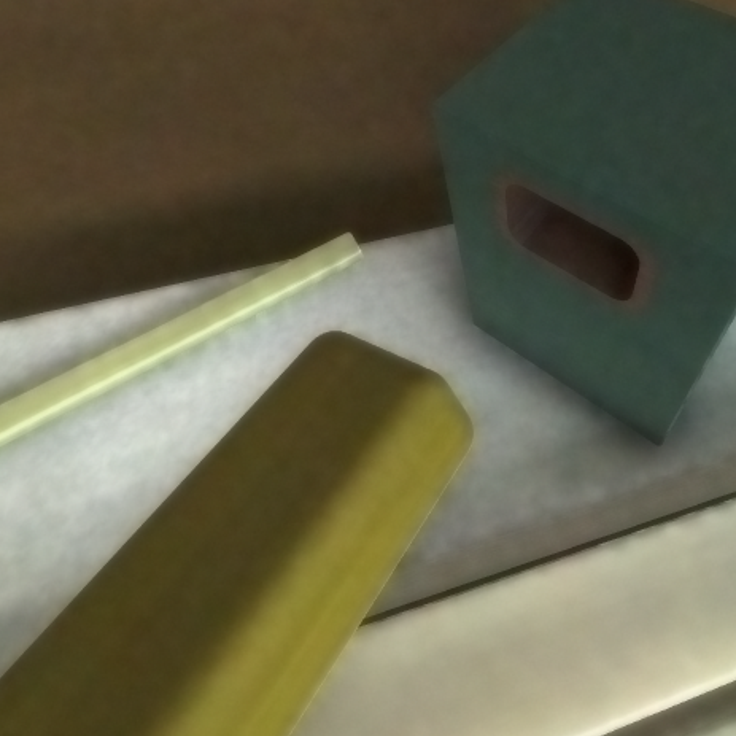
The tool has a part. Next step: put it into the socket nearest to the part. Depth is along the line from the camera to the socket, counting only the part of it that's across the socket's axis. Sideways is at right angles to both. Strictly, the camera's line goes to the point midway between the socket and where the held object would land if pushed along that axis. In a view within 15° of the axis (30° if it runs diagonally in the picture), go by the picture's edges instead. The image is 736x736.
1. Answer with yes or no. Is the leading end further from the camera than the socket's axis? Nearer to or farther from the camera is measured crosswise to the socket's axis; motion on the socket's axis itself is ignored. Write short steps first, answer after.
Leading end at (405, 371), socket at (568, 243)
Gap along the axis ≈ 30.5 mm
Pushed straight in, it lands at (561, 187)
Its miss has a component of 39.3 px nearer to the camera
Scale that way ≈ 3.59 px/mm
Offset = 39.3 / 3.59 = 10.9 mm
=> No
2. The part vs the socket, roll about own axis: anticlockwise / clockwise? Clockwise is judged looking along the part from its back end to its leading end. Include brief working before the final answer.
Across its leading end, its midline runs from (350, 346) to (470, 401)
Matched to the socket, that would run from (340, 331) to (476, 415)
So it's rolled about 20° anticlockwise
=> Anticlockwise
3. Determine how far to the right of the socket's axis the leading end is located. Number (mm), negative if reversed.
-5.8
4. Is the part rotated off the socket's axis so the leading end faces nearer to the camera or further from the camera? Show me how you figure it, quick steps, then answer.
If it were straight, the part would be seen about 80° from end-on
It's seen about 76° from end-on
Its back end leans 80 - 76 = 4° nearer to the camera, so its leading end points further from the camera
=> Further
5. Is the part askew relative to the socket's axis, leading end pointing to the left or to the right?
Left
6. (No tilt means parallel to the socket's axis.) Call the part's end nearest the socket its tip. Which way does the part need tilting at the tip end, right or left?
Right
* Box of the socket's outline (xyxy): [504, 176, 643, 307]
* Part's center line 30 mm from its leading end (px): (146, 707)
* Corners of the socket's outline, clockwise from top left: (504, 176), (643, 251), (629, 307), (508, 238)
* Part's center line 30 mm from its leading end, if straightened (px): (138, 688)
